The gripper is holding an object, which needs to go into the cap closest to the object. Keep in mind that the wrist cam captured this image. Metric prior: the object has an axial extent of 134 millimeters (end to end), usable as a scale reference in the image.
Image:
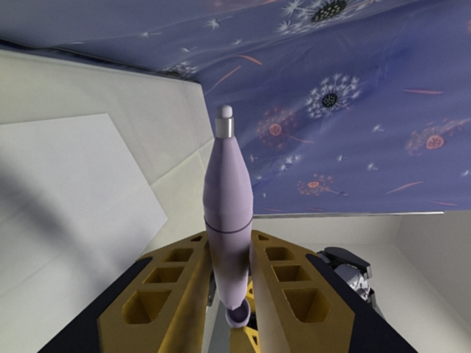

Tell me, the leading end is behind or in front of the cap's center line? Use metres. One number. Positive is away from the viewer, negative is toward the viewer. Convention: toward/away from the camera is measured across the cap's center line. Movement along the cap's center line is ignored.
-0.0017
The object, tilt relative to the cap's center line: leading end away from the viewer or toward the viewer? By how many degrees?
1 deg away
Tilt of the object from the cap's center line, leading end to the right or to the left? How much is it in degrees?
3 deg right
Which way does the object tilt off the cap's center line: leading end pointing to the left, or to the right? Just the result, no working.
right
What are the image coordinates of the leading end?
(232, 296)
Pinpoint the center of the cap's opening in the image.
(238, 308)
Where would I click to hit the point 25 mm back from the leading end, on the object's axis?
(231, 280)
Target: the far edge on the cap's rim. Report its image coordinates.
(239, 296)
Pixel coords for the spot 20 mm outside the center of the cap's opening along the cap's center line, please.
(239, 299)
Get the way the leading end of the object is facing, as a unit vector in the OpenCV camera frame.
[0.01, 0.85, 0.53]
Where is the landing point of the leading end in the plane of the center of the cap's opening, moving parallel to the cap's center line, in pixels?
(231, 309)
